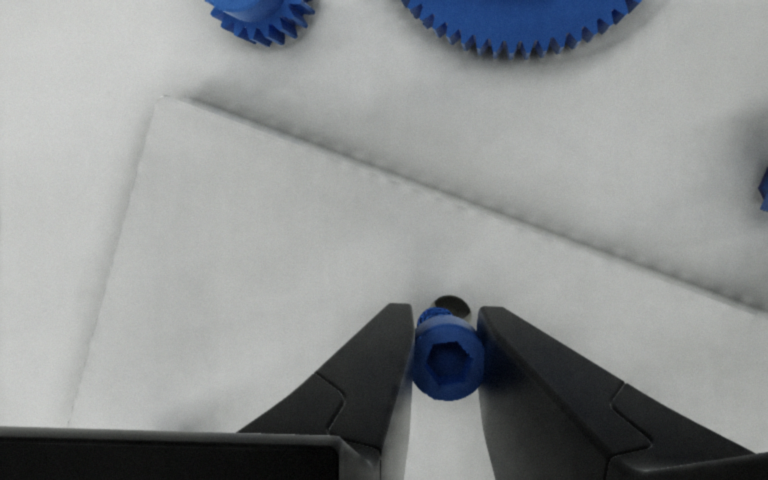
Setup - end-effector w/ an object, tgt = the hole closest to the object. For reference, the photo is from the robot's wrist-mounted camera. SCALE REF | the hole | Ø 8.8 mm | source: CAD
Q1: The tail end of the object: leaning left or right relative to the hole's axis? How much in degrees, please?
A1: right, 8°
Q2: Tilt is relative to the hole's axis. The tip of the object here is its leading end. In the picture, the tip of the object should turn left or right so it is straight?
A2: right
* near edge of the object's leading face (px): [442, 306]
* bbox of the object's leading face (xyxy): [416, 306, 456, 345]
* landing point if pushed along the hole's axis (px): [437, 323]
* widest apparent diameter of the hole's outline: 43 px
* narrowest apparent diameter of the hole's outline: 41 px
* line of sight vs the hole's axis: 16°
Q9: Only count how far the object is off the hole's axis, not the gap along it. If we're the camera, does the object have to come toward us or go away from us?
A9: toward us
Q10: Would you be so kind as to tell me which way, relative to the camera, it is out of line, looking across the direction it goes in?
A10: Away from the camera
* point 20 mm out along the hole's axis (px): [440, 346]
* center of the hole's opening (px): [449, 316]
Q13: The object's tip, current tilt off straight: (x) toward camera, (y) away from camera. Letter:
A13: y
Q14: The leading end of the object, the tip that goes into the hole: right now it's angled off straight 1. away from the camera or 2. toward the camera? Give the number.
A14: 1
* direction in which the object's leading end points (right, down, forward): [0.01, -0.08, 1.00]
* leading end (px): [436, 325]
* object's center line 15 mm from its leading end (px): [442, 343]
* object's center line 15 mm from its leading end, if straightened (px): [428, 348]
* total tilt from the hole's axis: 10°
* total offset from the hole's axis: 3 mm
